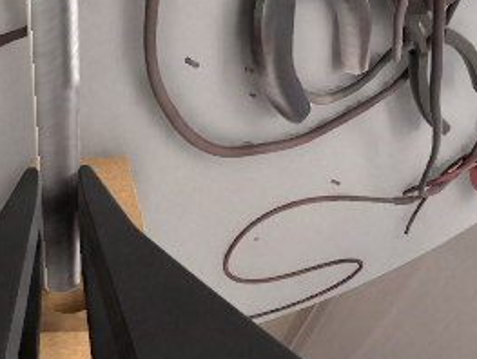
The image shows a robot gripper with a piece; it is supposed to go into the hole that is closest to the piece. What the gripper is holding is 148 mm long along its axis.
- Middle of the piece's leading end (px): (61, 288)
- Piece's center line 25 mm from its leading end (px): (59, 232)
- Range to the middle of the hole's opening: 13.9 cm
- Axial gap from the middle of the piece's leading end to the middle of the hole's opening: 2.3 mm
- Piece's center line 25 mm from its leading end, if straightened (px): (60, 235)
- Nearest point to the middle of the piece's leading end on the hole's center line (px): (68, 296)
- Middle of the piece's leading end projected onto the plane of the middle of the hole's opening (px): (61, 292)
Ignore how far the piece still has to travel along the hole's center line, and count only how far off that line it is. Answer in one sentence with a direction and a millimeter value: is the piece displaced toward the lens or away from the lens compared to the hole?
It is displaced 2.9 mm away from the lens.
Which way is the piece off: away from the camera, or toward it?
away
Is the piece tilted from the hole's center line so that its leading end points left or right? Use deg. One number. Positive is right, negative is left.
0
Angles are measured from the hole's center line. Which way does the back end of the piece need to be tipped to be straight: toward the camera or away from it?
The back end needs to be tipped toward the camera.
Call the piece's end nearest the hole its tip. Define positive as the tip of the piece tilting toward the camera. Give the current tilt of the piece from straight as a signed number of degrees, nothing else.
3
